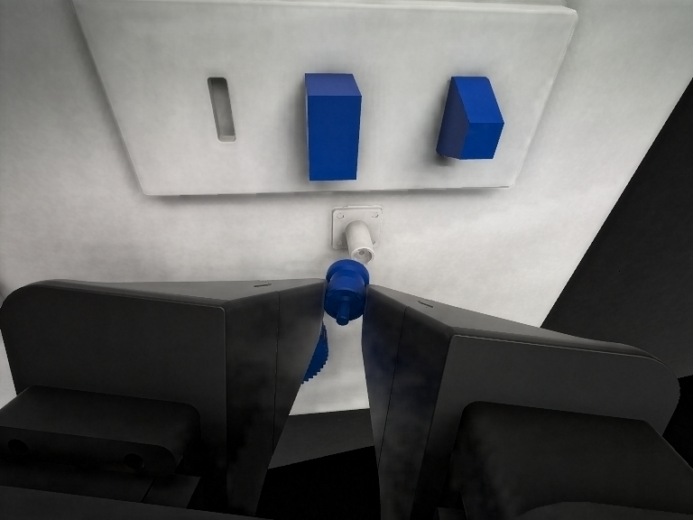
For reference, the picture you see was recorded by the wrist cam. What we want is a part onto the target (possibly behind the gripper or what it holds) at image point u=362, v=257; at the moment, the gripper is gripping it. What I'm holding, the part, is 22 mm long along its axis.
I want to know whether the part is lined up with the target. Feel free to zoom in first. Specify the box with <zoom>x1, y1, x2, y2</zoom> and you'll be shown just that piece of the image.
<zoom>290, 220, 410, 340</zoom>
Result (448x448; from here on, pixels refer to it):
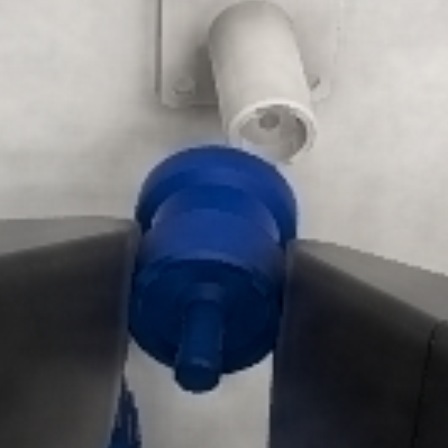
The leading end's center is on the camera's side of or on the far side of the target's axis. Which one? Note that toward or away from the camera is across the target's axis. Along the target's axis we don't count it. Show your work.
Leading end at x=217, y=209, target at x=272, y=137
Gap along the axis ≈ 5.0 mm
Pushed straight on, it lands at x=211, y=170
Its miss has a component of 21.2 px away from the camera
Scale that way ≈ 8.1 px/mm
Offset = 21.2 / 8.1 = 2.6 mm
Final answer: Far side
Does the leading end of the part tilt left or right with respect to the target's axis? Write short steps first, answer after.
Leading end at x=217, y=209
20 mm back along its center line: x=198, y=364
If it were straight, that would be at x=247, y=388
The difference has a component of 42.8 px left
At about 12.93 px/mm, that's 42.8 / 12.93 = 3.3 mm
Its tail end leans asin(3.3 / 20) = 9° that way, so its leading end points right
Final answer: Right
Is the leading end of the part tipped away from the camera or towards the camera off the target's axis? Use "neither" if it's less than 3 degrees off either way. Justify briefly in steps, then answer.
Leading end at x=217, y=209
20 mm back along its center line: x=198, y=364
If it were straight, that would be at x=247, y=388
The difference has a component of 27.7 px towards the camera
At about 8.15 px/mm, that's 27.7 / 8.15 = 3.4 mm
Its tail end leans asin(3.4 / 20) = 10° that way, so its leading end points away from the camera
Final answer: Away
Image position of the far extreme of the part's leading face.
x=228, y=272
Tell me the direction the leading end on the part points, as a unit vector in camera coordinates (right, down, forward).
[0.08, -0.56, 0.83]
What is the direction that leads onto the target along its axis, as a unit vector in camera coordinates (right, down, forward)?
[-0.11, -0.67, 0.74]
